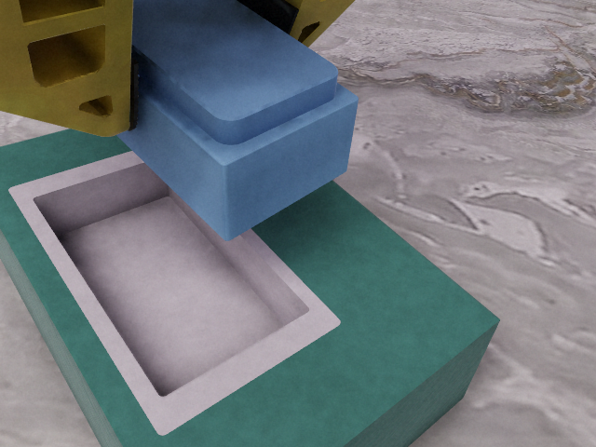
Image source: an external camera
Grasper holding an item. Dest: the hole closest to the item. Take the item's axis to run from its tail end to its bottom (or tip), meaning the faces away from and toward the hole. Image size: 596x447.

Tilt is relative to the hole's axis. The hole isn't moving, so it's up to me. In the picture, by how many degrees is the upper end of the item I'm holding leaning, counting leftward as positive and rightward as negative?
2°
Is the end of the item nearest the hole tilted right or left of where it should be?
right
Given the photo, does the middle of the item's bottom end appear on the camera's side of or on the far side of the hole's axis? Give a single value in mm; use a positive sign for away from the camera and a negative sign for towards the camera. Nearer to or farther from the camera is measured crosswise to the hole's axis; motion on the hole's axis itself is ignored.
12
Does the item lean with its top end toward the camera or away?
toward
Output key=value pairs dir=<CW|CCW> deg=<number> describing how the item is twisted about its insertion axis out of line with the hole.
dir=CCW deg=5
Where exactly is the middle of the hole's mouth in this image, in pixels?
[163, 251]
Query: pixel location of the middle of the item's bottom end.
[197, 122]
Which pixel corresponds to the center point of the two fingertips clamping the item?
[190, 99]
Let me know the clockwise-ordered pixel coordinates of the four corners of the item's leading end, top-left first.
[57, 78], [178, 40], [348, 170], [226, 243]
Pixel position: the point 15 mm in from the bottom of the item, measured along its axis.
[193, 64]
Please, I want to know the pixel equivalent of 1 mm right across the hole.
4.6
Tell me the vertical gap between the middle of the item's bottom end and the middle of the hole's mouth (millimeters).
27
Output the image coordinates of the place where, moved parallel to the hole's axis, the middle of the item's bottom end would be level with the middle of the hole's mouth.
[202, 213]
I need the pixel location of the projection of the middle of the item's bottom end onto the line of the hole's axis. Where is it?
[153, 156]
